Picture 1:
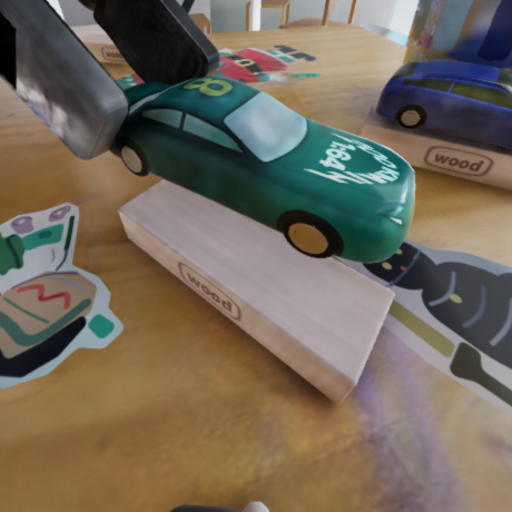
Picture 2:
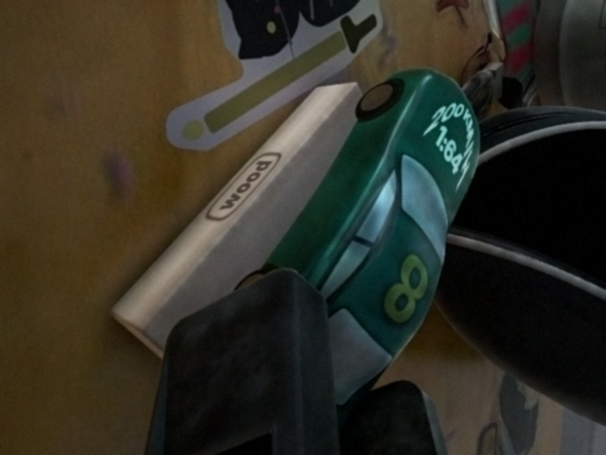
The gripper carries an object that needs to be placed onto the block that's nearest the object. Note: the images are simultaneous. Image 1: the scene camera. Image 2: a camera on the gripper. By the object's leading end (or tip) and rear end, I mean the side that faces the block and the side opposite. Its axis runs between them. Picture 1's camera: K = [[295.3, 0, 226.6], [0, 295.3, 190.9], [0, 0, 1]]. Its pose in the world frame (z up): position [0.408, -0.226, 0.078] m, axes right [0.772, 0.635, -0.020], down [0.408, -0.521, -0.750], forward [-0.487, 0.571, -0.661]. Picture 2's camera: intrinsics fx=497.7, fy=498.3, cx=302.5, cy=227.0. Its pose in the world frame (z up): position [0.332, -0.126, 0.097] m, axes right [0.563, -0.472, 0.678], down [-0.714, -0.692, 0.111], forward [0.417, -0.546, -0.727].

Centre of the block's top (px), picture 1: (236, 244)
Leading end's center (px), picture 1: (235, 178)
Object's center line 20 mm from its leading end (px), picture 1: (237, 98)
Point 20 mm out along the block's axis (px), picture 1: (236, 188)
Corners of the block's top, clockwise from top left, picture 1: (114, 208), (174, 169), (397, 291), (356, 387)
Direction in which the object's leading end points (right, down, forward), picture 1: [0.00, 0.77, 0.64]
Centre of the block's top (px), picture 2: (292, 227)
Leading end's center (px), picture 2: (336, 236)
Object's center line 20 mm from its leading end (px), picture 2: (425, 248)
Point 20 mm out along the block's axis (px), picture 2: (360, 238)
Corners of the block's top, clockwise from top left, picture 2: (357, 79), (395, 158), (216, 401), (136, 331)
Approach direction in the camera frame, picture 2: [-0.68, -0.11, 0.73]
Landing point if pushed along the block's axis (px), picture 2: (273, 225)
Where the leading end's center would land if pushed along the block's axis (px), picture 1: (235, 228)

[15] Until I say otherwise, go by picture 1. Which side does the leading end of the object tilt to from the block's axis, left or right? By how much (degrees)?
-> Left, 1°

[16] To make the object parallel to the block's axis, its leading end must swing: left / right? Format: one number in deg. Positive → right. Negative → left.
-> 1

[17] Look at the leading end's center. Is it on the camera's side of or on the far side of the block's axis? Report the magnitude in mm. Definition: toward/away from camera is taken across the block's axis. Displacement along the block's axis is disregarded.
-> Far side, 6 mm

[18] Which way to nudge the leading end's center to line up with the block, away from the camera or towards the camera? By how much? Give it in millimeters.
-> Towards, 6 mm

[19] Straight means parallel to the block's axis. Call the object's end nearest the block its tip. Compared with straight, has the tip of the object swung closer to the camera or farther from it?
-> closer

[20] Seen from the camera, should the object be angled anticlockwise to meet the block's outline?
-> No

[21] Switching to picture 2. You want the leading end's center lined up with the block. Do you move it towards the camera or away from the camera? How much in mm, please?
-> Away, 6 mm
